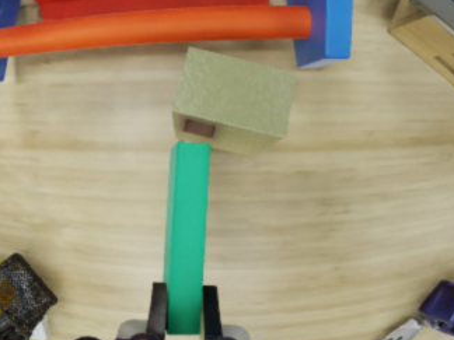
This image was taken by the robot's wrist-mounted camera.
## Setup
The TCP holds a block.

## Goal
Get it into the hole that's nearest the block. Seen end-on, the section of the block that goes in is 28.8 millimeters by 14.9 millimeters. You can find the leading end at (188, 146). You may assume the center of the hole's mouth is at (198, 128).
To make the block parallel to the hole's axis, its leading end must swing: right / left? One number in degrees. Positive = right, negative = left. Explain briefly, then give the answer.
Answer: Leading end at (188, 146)
50 mm back along its center line: (182, 249)
If it were straight, that would be at (163, 246)
The difference has a component of 19.0 px right
At about 2.11 px/mm, that's 19.0 / 2.11 = 9.0 mm
Its back end leans asin(9.0 / 50) = 10° that way, so its leading end points left
Answer: 10

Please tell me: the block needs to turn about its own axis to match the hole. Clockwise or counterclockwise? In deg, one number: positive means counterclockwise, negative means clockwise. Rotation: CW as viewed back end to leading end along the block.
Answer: 9

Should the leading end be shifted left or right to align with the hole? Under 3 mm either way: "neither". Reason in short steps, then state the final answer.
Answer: Leading end at (188, 146), hole at (198, 128)
Gap along the axis ≈ 10.1 mm
Pushed straight in, it lands at (193, 127)
Its miss has a component of 4.8 px left
Scale that way ≈ 2.02 px/mm
Offset = 4.8 / 2.02 = 2.4 mm
Answer: neither

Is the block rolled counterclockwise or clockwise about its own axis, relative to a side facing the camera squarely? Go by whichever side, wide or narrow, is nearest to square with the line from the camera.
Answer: clockwise

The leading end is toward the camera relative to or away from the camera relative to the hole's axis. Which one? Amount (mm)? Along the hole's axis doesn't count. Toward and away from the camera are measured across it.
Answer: Hard to tell from this view: somewhere between 8.0 mm toward and 6.0 mm away. A closer look or another angle would help.
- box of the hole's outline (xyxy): [182, 117, 216, 137]
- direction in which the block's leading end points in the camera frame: [0.05, -0.96, 0.26]
